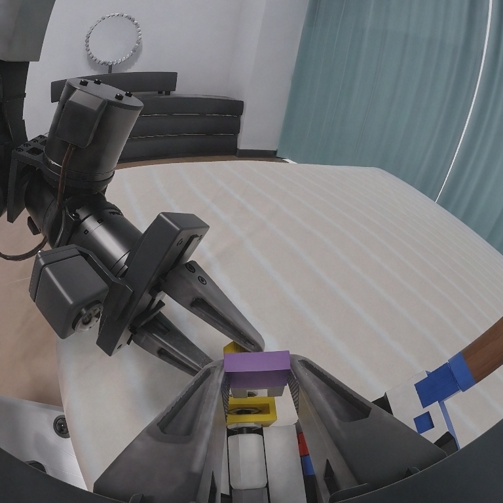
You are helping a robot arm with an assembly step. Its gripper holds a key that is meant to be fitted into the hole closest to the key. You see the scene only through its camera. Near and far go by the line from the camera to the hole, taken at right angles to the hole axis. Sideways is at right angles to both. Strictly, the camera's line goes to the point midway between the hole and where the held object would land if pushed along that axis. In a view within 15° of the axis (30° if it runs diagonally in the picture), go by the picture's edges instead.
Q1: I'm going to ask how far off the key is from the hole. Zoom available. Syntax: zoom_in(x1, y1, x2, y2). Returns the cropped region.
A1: zoom_in(190, 300, 320, 430)
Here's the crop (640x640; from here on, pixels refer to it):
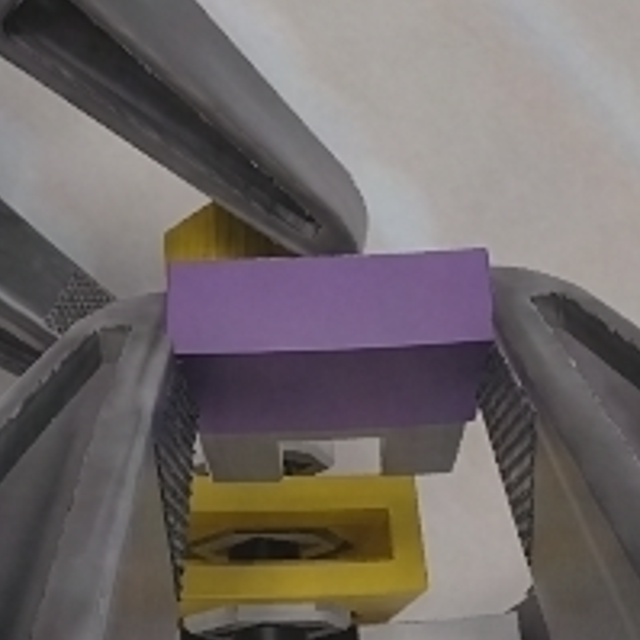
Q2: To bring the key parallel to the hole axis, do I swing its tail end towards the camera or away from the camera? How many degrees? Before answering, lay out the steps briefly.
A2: Lower end at [331, 471]
30 mm back along its center line: [330, 365]
If it were straight, that would be at [402, 359]
The difference has a component of 37.1 px towards the camera
At about 10.71 px/mm, that's 37.1 / 10.71 = 3.5 mm
Its tail end leans asin(3.5 / 30) = 7° that way, so its lower end points away from the camera
Final answer: away, 7 deg
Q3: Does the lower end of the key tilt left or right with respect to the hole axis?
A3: right
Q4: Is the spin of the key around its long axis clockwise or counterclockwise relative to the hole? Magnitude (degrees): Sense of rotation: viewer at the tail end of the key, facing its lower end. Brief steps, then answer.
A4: Across its lower end, its midline runs from [221, 474] to [442, 465]
Matched to the hole, that would run from [221, 478] to [441, 461]
So it's rolled about 2° clockwise
Final answer: clockwise, 2 deg
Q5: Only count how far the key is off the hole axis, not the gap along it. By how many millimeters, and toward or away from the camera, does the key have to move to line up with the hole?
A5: 4.0 mm toward the camera.
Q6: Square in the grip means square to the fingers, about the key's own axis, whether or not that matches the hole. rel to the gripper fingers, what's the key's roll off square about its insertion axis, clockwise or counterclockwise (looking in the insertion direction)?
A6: clockwise
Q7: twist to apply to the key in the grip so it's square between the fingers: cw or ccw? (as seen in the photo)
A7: ccw
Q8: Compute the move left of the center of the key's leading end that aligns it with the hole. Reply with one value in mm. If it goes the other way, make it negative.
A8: 0.5
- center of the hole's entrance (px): [283, 537]
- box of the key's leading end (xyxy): [221, 453, 443, 486]
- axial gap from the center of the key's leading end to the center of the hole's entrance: 15.7 mm
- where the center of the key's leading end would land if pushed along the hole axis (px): [305, 512]
